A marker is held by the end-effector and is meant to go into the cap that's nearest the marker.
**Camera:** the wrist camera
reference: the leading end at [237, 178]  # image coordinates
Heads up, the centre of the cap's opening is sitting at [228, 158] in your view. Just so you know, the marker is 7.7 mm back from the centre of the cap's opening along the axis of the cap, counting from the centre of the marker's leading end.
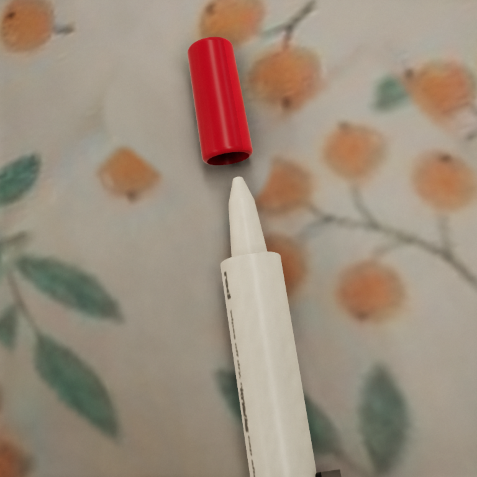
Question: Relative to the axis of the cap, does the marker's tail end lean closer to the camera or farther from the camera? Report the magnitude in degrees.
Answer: closer, 8.4°
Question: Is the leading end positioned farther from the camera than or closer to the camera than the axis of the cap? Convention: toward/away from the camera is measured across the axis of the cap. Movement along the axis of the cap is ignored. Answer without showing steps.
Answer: closer
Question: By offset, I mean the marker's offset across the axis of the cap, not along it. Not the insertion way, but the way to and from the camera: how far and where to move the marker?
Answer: 4 mm farther from the camera
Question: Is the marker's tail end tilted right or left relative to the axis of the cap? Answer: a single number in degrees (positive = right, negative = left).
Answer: -0.8
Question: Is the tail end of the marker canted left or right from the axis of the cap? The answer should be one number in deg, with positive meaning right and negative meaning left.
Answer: -0.8
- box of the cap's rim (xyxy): [206, 151, 249, 165]
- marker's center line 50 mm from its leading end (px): [262, 340]
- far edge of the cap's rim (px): [229, 164]
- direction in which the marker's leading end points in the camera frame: [-0.14, -0.95, 0.26]
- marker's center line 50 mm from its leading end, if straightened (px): [265, 340]
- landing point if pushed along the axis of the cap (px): [233, 154]
